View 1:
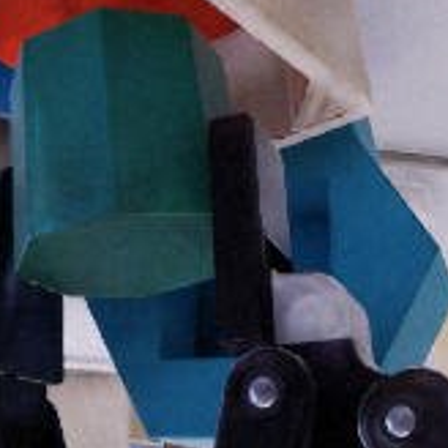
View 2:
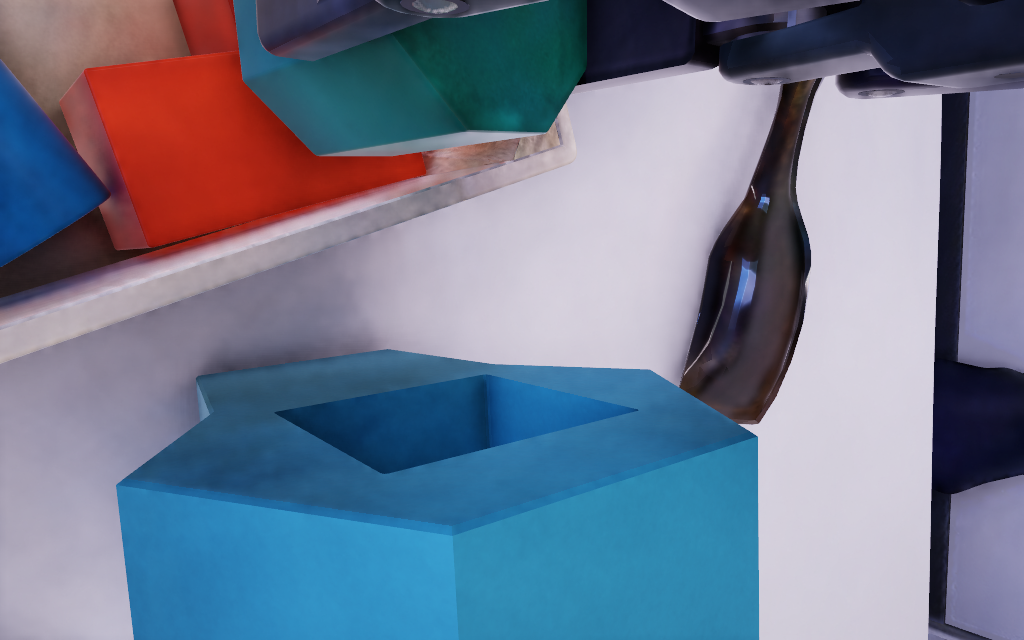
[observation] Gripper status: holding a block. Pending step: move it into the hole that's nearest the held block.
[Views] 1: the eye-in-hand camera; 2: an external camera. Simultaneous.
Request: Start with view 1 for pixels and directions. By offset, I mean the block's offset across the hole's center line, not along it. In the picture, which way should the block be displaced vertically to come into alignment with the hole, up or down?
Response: Down
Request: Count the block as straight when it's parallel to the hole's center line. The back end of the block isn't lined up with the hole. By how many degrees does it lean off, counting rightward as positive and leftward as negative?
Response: -2°
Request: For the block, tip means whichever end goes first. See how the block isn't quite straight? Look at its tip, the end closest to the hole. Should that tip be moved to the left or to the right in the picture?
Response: Left
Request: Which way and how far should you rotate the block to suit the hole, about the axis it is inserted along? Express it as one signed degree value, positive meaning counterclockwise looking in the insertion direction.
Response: -10°
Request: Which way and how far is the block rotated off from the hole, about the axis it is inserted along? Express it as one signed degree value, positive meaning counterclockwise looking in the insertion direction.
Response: +10°
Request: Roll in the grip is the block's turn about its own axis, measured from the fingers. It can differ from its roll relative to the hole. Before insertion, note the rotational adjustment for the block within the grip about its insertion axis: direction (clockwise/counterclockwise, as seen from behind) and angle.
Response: Clockwise, 6°
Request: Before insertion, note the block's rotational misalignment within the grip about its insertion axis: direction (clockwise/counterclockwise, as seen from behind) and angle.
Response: Counterclockwise, 6°
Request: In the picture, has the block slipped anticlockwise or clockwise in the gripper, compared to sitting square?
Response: anticlockwise
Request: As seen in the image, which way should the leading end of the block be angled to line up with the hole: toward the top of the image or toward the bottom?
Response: bottom
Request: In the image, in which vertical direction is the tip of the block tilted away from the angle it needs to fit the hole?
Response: Up
